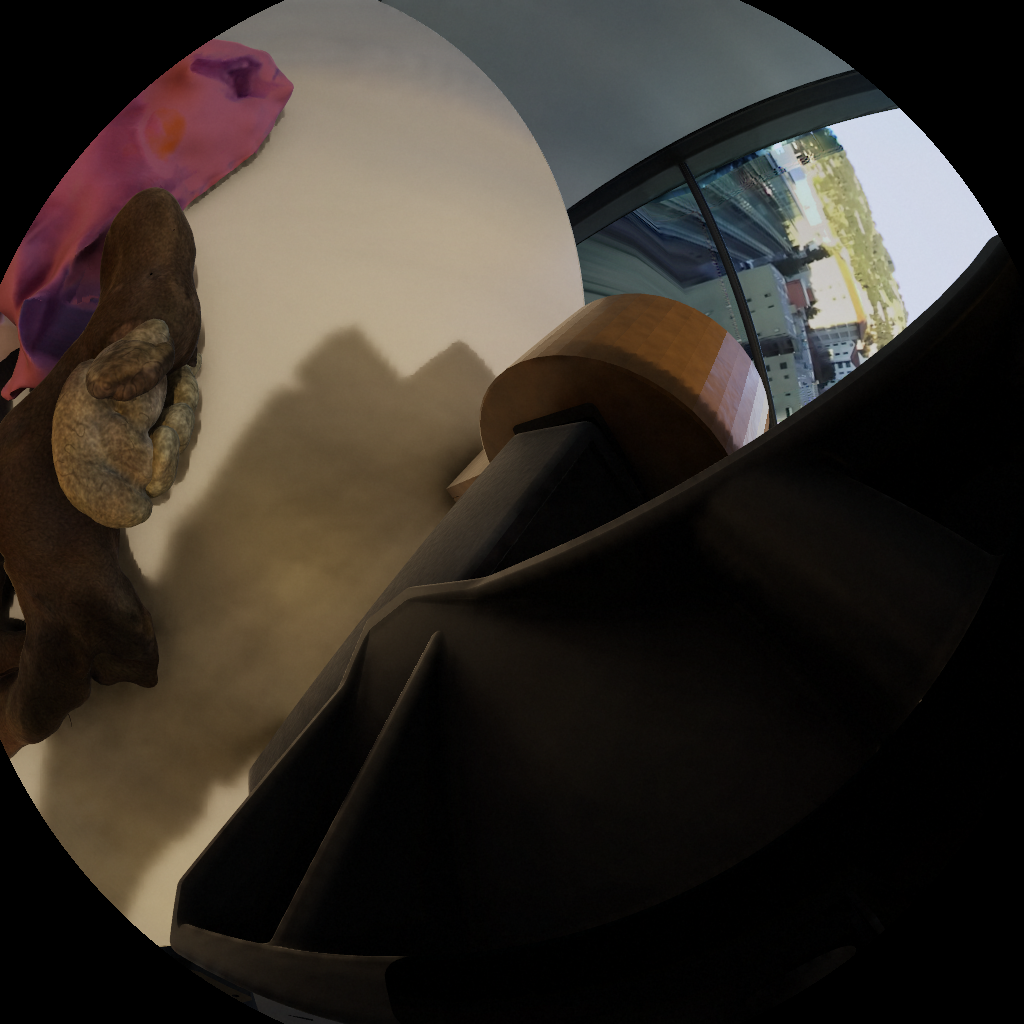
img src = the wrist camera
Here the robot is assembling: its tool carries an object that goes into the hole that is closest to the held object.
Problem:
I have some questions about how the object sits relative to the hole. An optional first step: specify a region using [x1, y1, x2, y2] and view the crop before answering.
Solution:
[390, 250, 760, 620]
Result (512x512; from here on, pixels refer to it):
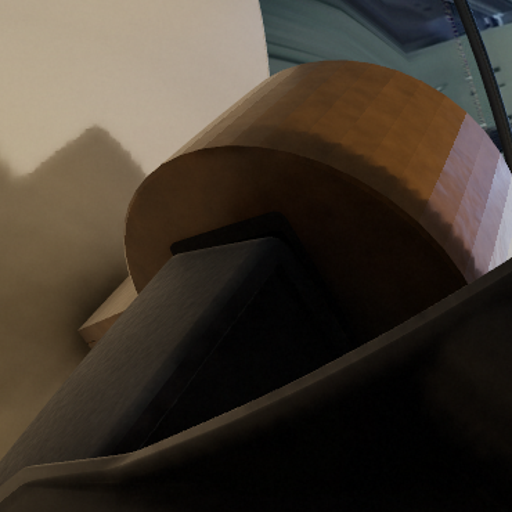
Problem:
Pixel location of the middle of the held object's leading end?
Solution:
(291, 327)
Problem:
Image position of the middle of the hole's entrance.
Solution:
(287, 333)
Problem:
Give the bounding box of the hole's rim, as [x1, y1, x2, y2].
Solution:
[181, 228, 386, 411]
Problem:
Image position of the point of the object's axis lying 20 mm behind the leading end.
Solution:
(240, 402)
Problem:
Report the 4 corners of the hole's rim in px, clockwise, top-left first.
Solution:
(181, 256), (282, 228), (386, 411), (288, 406)
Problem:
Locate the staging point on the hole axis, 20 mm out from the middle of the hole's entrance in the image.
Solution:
(244, 397)
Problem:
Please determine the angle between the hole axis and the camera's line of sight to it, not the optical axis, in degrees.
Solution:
54°
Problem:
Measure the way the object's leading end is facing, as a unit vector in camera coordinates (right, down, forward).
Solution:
[0.58, -0.74, 0.34]
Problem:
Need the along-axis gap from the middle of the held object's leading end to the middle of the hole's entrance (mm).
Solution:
7 mm
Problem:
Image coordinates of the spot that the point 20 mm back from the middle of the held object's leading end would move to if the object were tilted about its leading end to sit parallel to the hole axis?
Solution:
(243, 399)
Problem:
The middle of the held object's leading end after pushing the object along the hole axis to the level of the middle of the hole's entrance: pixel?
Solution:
(305, 306)
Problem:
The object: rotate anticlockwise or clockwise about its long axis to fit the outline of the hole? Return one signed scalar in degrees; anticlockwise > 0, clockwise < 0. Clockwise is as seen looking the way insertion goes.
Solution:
+1
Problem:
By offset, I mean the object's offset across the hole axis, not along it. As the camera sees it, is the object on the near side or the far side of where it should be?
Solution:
the near side
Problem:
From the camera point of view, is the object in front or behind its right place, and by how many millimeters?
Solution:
In front, 12 mm
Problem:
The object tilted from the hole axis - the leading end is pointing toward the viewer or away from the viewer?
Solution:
toward
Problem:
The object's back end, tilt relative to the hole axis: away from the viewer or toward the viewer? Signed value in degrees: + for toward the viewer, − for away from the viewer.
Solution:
-6
